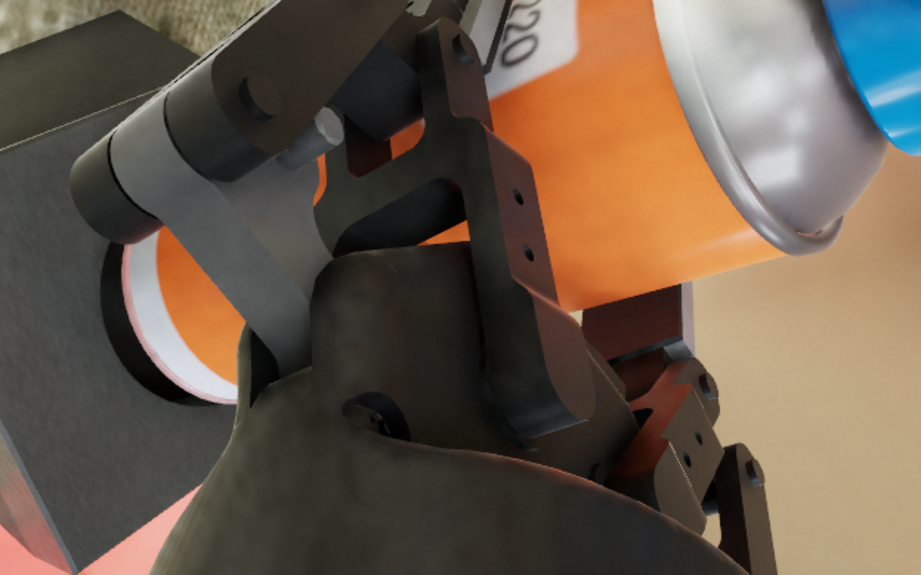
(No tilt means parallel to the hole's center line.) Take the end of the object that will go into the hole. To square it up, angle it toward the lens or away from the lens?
Away from the lens

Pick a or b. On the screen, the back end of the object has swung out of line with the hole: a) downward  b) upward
b

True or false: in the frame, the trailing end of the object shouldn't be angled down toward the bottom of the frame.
False

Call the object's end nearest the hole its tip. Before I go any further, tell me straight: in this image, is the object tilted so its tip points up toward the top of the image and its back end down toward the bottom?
No
